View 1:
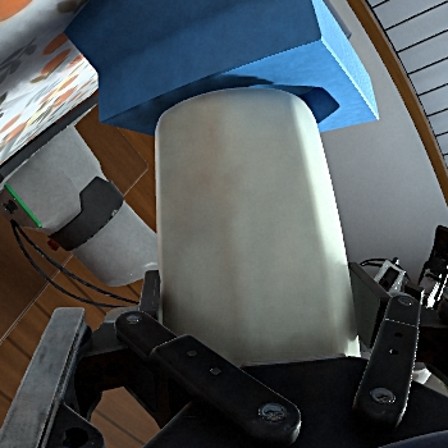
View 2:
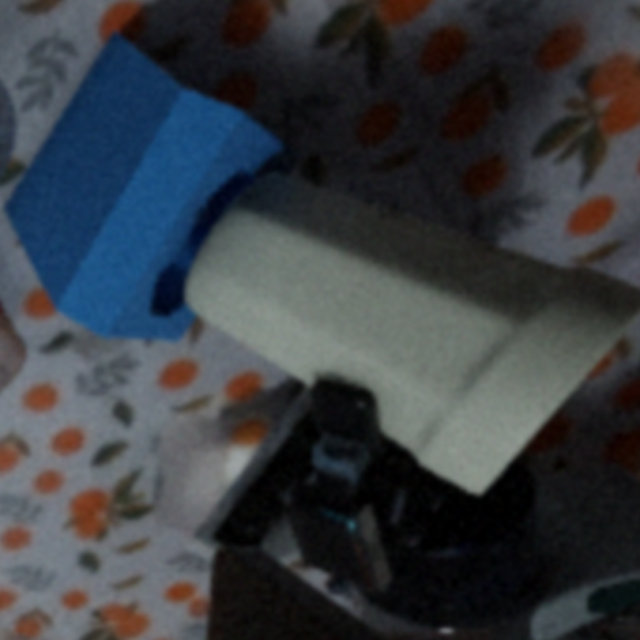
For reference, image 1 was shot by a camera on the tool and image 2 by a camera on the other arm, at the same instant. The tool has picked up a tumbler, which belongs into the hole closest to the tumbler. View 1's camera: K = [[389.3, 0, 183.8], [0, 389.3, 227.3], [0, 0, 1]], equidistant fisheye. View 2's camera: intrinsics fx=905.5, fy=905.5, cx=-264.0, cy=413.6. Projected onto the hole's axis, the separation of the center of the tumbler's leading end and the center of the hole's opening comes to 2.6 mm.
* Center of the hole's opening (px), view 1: x=262, y=116
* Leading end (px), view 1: x=231, y=116
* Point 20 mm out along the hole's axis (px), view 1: x=268, y=157
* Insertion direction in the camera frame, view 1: [-0.09, -0.99, 0.07]
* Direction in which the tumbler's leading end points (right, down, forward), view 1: [-0.10, -0.99, 0.07]
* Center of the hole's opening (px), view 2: x=202, y=247
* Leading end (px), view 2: x=228, y=240
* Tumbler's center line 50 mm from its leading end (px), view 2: x=338, y=293
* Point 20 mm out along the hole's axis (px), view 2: x=245, y=268
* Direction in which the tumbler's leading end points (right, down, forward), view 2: [-0.62, -0.55, 0.56]
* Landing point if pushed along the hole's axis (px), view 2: x=222, y=238
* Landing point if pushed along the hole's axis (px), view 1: x=231, y=110

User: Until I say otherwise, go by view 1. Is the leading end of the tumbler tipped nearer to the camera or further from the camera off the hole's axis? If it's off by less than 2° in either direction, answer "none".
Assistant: none

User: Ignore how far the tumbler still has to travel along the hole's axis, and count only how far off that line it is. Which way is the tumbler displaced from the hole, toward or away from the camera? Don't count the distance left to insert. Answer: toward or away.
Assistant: toward
